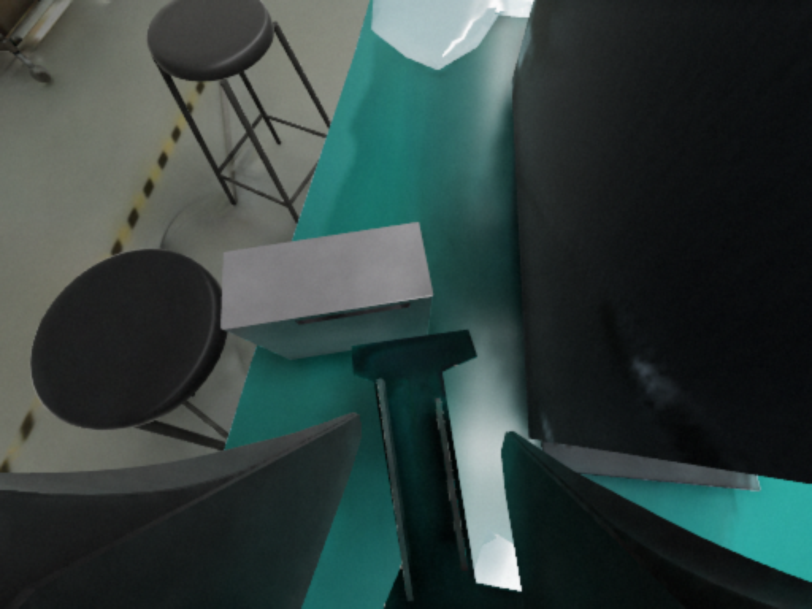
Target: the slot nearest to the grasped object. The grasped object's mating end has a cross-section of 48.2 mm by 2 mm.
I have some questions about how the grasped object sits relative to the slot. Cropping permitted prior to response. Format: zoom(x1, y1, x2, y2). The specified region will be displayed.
zoom(160, 149, 620, 609)
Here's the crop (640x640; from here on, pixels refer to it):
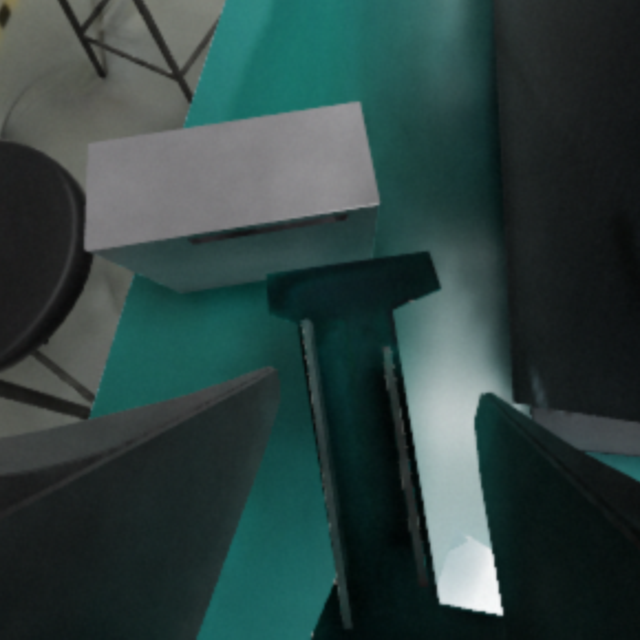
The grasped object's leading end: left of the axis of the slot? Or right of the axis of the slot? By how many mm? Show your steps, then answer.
Leading end at [347, 261], slot at [269, 229]
Gap along the axis ≈ 17.7 mm
Pushed straight in, it lands at [337, 204]
Its miss has a component of 70.8 px right
Scale that way ≈ 3.19 px/mm
Offset = 70.8 / 3.19 = 22.2 mm
Answer: right, 22.2 mm
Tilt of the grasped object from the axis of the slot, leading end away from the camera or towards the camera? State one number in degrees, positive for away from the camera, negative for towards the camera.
6
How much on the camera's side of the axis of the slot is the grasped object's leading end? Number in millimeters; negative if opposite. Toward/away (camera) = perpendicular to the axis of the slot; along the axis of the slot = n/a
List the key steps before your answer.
Leading end at [347, 261], slot at [269, 229]
Gap along the axis ≈ 17.7 mm
Pushed straight in, it lands at [337, 204]
Its miss has a component of 15.2 px towards the camera
Scale that way ≈ 1.08 px/mm
Offset = 15.2 / 1.08 = 14.1 mm
Answer: 14.1
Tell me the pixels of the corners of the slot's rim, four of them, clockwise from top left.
[187, 239], [347, 213], [347, 219], [193, 244]
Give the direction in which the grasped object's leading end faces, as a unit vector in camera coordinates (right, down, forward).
[-0.15, -0.89, 0.43]
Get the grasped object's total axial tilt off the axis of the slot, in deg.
6 degrees
